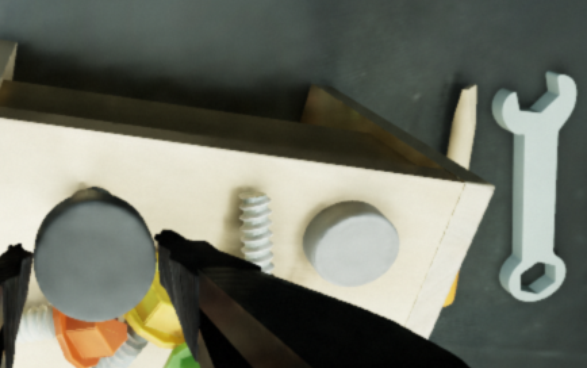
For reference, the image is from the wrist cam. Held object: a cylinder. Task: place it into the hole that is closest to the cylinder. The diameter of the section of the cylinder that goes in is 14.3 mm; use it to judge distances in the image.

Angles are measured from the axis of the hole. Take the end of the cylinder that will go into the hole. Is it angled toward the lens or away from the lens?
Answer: Away from the lens

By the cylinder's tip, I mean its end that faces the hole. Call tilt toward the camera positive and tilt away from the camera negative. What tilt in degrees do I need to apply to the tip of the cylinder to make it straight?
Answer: +15°

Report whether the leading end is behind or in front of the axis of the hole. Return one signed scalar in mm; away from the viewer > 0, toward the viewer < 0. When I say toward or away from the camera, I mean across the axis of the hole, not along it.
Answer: -2.5
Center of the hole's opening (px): (94, 206)
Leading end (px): (86, 207)
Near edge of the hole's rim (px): (91, 186)
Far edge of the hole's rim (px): (96, 225)
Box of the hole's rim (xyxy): [72, 186, 115, 225]
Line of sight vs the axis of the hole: 30 degrees
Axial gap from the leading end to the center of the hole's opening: 4.5 mm
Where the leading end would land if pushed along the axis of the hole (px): (85, 201)
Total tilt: 15 degrees
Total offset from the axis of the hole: 3.8 mm
